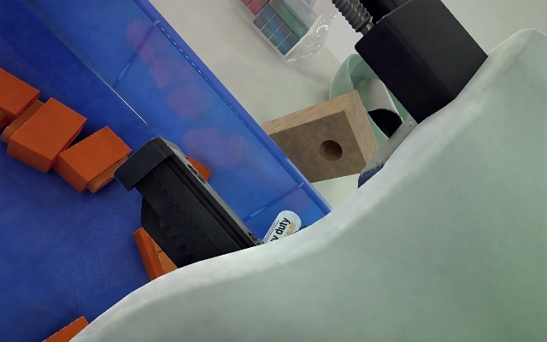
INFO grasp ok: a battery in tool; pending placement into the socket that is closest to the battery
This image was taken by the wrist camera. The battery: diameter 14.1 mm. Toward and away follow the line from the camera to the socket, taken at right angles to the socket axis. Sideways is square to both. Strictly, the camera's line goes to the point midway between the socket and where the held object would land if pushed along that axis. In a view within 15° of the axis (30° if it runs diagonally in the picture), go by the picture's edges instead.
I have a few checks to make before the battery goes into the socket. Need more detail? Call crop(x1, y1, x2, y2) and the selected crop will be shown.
crop(210, 120, 360, 270)
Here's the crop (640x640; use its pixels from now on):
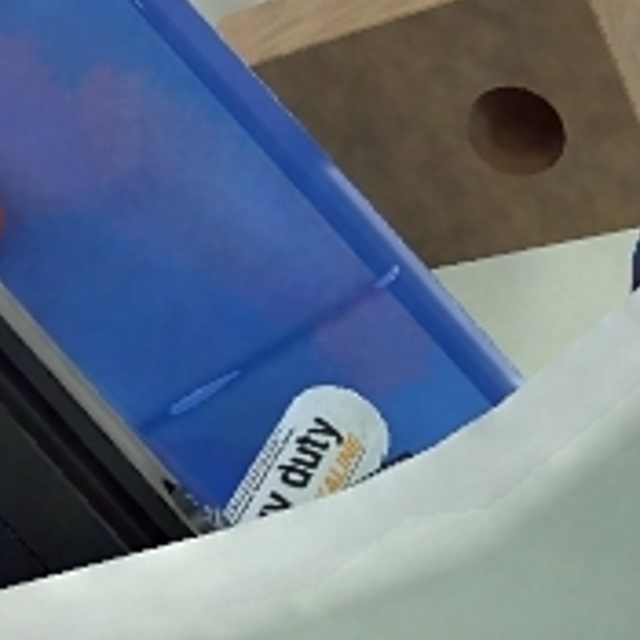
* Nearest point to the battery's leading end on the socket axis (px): [364, 390]
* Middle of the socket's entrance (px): [514, 132]
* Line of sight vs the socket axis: 33°
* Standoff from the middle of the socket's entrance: 70.2 mm
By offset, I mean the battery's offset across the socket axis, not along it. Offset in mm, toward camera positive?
-8.3 mm
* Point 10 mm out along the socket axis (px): [497, 161]
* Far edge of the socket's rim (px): [493, 168]
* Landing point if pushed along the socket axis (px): [492, 166]
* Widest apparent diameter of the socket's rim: 103 px
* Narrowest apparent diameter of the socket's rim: 86 px
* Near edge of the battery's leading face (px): [360, 392]
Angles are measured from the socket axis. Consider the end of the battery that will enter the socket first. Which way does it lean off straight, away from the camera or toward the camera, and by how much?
Away from the camera, 5°
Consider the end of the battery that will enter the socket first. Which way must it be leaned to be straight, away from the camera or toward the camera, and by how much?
Toward the camera, 5°
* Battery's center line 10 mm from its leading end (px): [313, 473]
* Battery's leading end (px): [339, 427]
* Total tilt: 5°
